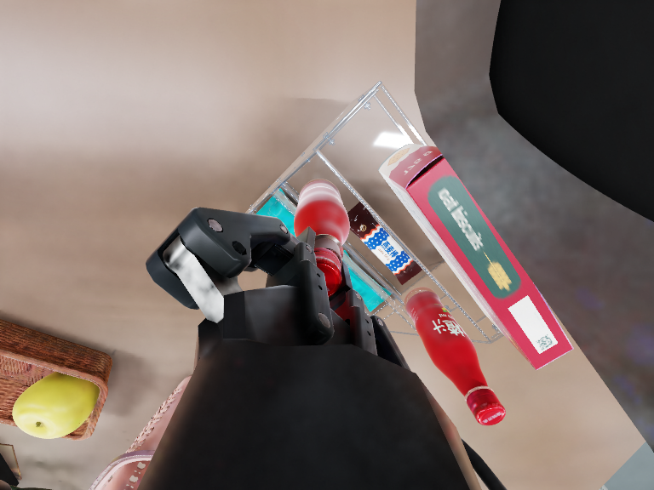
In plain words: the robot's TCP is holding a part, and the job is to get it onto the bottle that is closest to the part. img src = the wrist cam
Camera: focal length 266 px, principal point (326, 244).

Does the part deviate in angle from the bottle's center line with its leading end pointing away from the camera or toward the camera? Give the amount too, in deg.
away, 1°
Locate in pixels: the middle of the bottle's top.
(324, 264)
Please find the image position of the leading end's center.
(318, 266)
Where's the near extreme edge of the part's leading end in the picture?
(317, 246)
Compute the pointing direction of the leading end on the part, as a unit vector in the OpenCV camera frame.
[-0.01, -0.39, 0.92]
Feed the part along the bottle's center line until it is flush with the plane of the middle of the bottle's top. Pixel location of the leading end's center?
(318, 264)
